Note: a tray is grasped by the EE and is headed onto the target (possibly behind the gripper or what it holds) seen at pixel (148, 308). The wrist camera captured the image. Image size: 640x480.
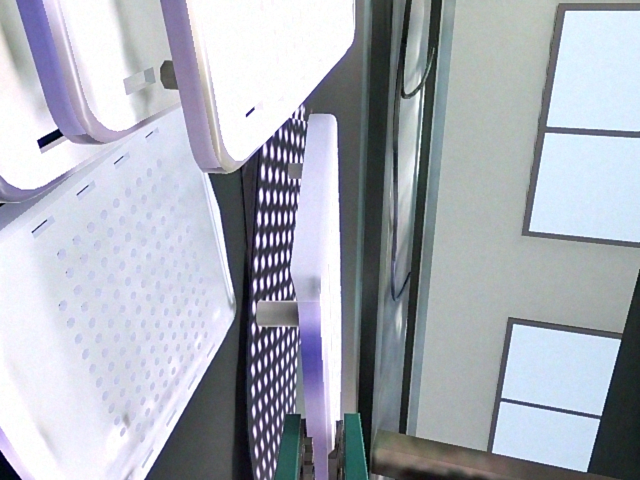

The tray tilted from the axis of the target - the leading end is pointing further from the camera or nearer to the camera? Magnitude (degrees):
10° nearer
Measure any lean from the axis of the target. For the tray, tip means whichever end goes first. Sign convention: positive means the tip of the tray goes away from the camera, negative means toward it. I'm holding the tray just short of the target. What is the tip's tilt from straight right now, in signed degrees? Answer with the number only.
-10
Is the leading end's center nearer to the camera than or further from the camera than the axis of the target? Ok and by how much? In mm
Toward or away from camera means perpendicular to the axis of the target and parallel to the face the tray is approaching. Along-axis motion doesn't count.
17 mm further
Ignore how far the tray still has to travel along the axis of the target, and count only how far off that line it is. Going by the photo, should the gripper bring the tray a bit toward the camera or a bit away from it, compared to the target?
A bit toward the camera, 17 mm.
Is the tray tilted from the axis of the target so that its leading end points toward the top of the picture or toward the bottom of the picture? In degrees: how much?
9° down
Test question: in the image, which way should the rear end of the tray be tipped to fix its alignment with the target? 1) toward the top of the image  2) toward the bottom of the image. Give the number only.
2
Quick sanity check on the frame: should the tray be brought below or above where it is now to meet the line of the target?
Below
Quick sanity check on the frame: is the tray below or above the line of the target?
Above
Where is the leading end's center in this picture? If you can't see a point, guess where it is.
[285, 324]
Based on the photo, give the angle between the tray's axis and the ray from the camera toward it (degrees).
83
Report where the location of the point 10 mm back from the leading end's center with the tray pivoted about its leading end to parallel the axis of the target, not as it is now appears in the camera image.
[312, 328]
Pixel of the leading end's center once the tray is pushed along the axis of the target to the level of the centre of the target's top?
[173, 305]
